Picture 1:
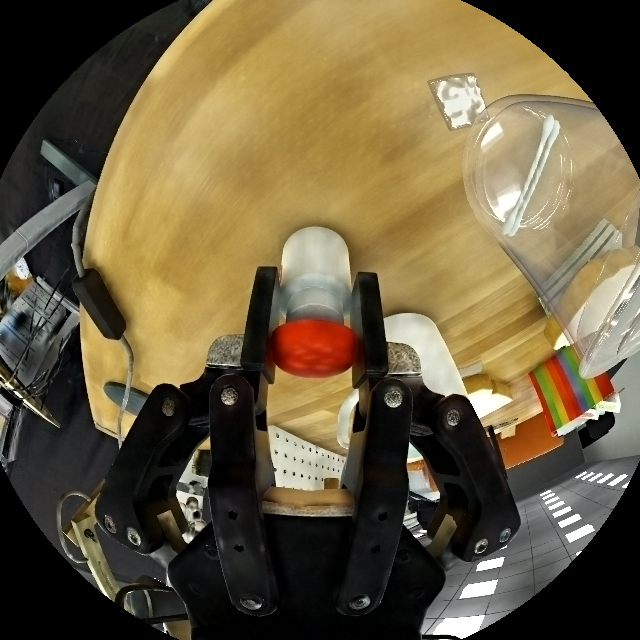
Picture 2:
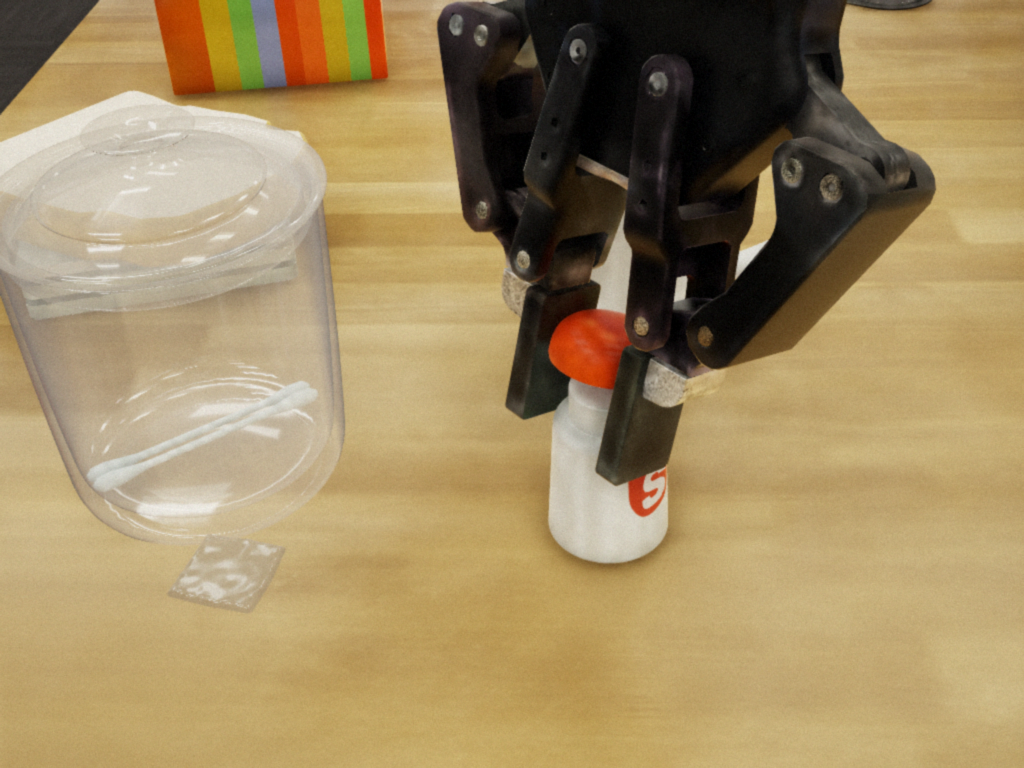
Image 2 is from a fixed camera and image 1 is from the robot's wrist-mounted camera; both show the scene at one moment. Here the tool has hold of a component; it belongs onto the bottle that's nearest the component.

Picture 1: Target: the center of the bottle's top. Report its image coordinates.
(314, 326)

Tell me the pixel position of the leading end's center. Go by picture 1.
(314, 339)

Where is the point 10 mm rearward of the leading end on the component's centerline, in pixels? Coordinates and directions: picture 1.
(313, 367)

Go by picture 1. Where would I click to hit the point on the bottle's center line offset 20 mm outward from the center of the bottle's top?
(314, 372)

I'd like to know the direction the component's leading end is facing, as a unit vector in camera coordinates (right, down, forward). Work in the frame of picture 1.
[0.02, -0.87, 0.49]

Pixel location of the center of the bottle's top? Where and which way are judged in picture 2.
(609, 384)

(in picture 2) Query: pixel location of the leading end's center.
(604, 363)

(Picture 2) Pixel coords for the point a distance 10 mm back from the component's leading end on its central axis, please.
(611, 328)

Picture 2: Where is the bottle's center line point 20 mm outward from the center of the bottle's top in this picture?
(610, 322)

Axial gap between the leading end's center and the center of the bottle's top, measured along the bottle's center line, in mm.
8.3 mm

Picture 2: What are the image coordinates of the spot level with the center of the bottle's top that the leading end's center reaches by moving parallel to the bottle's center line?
(603, 388)

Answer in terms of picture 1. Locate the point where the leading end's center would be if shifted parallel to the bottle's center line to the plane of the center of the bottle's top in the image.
(314, 322)

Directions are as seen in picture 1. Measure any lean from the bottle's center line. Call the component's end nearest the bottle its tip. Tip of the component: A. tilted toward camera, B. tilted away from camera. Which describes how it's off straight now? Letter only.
A

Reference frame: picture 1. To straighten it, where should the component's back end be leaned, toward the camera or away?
It should be leaned toward the camera.

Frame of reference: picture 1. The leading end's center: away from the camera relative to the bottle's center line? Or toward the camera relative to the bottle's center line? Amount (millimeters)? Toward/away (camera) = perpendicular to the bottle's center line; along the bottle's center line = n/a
Toward, 2.4 mm
